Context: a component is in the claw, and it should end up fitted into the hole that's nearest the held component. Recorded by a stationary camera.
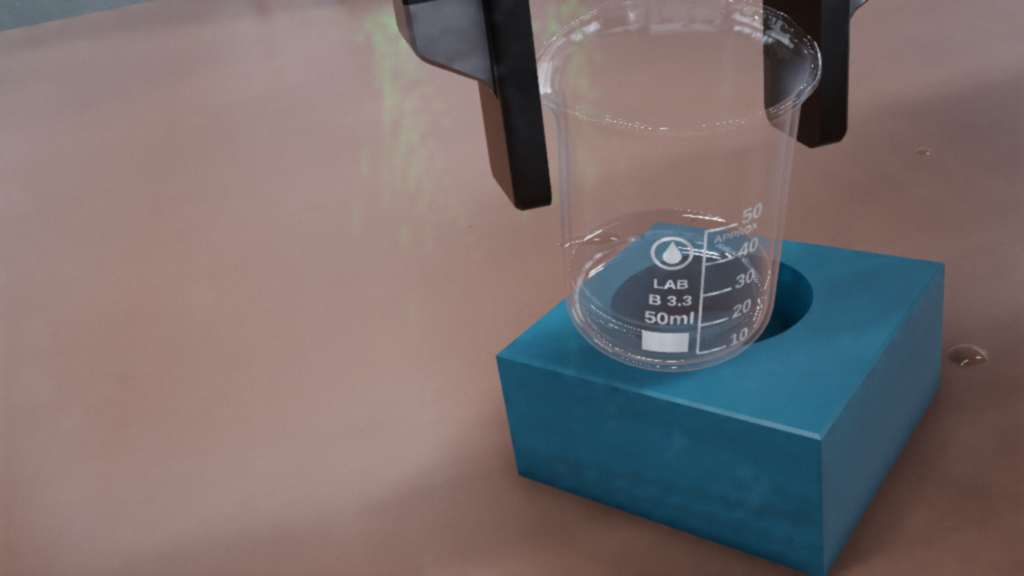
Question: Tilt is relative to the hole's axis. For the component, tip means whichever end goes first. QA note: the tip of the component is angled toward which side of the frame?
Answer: Left
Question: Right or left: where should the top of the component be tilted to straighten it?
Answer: left
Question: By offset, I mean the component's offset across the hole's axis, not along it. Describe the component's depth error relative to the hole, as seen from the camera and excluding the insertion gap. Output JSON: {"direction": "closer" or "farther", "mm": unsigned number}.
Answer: {"direction": "closer", "mm": 12.4}
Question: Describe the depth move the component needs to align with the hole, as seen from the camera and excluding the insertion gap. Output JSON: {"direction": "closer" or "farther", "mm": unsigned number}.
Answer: {"direction": "farther", "mm": 12.4}
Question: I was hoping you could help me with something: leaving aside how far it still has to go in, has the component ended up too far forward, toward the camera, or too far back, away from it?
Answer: forward
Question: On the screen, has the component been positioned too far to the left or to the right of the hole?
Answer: It has been positioned too far to the left.
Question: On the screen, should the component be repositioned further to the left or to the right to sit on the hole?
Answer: It should be repositioned further to the right.
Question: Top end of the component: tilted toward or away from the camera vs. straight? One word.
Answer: toward
